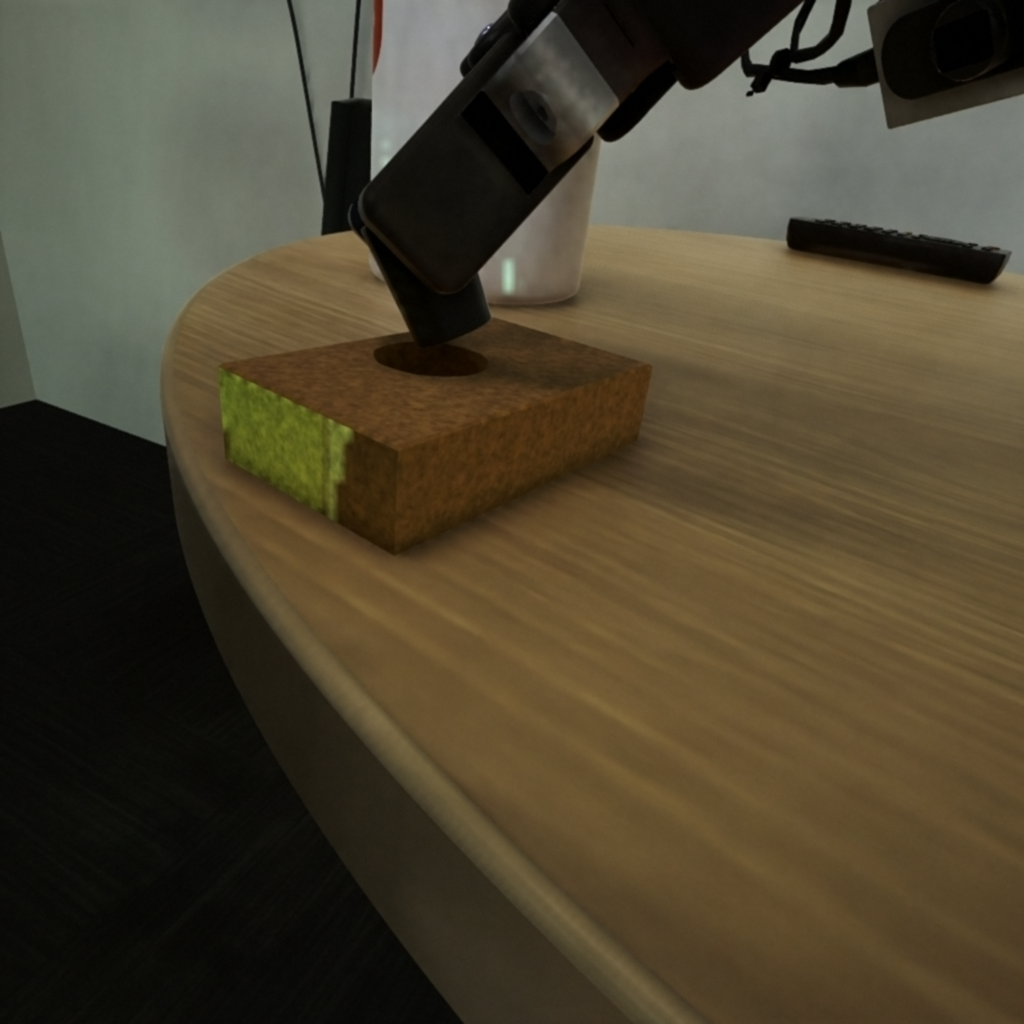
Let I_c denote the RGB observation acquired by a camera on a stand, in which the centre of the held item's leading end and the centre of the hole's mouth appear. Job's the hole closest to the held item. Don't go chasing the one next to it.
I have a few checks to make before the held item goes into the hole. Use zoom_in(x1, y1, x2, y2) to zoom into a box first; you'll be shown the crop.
zoom_in(340, 160, 620, 440)
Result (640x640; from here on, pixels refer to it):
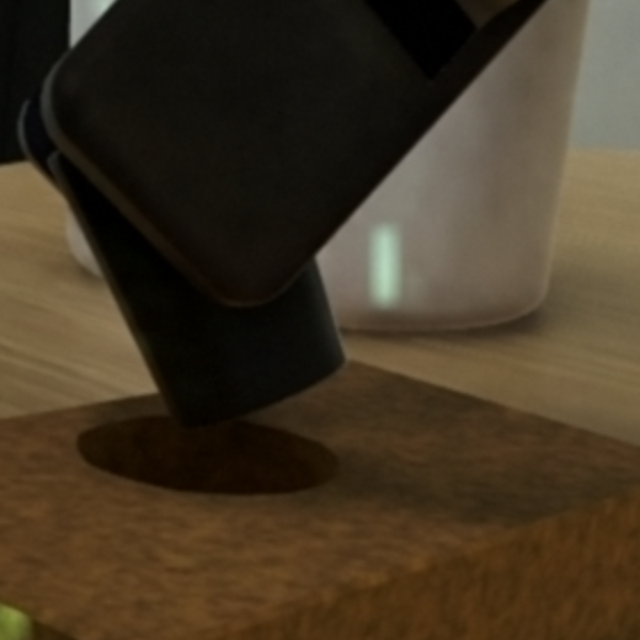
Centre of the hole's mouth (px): (210, 453)
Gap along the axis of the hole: 5.3 mm
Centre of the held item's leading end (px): (262, 395)
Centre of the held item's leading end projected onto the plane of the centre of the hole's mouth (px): (258, 456)
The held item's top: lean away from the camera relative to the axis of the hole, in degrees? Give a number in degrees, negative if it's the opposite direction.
+6
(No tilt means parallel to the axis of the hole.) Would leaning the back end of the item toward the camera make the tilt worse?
No
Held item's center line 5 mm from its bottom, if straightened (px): (266, 335)
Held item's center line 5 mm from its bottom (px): (239, 338)
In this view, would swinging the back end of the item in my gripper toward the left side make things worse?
Yes
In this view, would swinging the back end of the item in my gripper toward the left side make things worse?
Yes
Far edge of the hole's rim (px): (214, 417)
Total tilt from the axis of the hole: 27°
